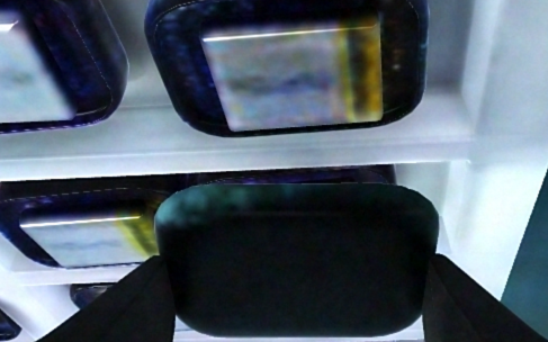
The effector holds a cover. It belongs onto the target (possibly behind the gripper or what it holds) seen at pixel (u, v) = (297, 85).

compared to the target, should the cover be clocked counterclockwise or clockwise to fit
counterclockwise

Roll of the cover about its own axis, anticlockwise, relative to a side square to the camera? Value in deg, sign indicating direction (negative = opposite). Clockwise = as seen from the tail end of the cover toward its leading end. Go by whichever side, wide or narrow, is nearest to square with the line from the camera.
+2

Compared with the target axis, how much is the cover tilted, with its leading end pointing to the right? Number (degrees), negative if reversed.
+1

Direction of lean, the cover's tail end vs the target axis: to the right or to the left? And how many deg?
Left, 1°

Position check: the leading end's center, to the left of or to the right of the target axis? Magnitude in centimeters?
Left, 0.03 cm

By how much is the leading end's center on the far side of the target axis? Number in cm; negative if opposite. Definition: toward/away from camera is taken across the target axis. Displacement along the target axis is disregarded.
+1.92

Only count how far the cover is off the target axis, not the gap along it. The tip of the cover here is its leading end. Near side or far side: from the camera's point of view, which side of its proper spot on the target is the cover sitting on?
Far side

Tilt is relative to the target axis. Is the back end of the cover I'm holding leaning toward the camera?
Yes.

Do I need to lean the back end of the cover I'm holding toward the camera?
No.
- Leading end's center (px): [297, 262]
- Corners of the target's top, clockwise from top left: [196, 39], [381, 23], [384, 124], [229, 136]
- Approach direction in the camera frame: [-0.02, -0.75, 0.67]
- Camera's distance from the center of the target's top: 11.4 cm
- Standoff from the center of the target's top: 2.33 cm
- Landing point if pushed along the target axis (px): [296, 147]
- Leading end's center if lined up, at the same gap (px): [299, 206]
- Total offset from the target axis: 1.92 cm
